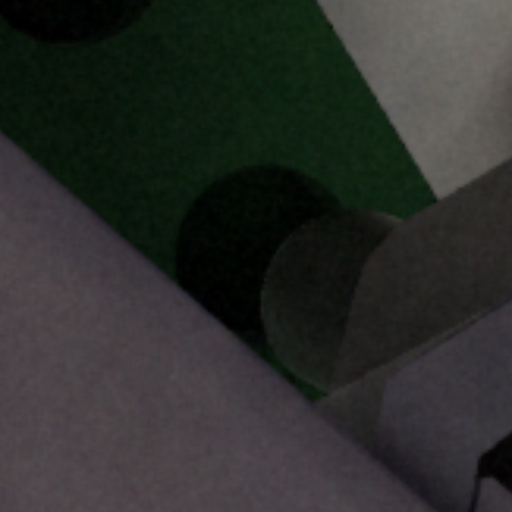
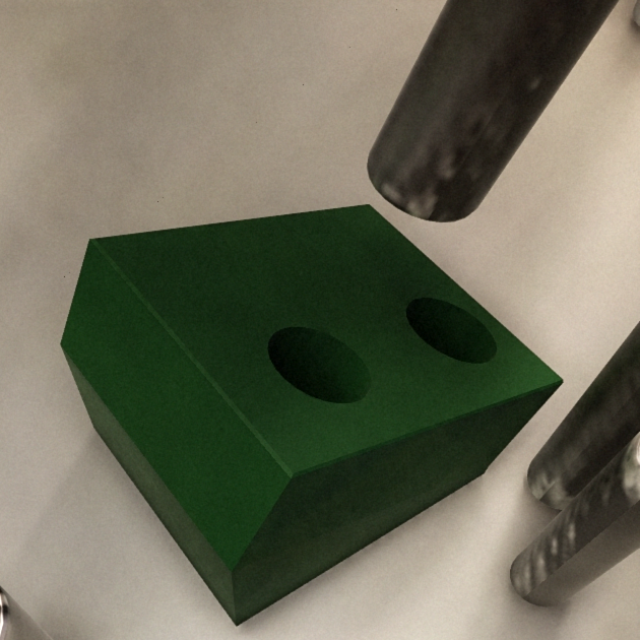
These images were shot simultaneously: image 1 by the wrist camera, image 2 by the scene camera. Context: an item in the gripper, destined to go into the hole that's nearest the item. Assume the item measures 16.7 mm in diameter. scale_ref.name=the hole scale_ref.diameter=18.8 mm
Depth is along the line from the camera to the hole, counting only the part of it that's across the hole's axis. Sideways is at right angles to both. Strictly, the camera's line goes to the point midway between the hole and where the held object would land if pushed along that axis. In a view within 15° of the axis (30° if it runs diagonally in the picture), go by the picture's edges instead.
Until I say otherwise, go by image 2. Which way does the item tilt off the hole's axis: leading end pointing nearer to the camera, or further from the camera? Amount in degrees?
further, 11°
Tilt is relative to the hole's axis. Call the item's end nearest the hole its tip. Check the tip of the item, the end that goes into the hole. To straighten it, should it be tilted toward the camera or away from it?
Toward the camera
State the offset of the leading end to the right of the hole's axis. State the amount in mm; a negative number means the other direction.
-1
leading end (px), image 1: (344, 297)
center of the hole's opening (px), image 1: (266, 255)
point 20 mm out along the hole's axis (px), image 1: (312, 276)
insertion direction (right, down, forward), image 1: [-0.34, -0.13, 0.93]
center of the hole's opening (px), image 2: (319, 363)
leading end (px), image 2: (421, 183)
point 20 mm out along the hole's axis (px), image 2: (378, 264)
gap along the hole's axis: 33 mm
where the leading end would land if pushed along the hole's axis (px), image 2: (316, 362)
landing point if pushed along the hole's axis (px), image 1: (263, 260)
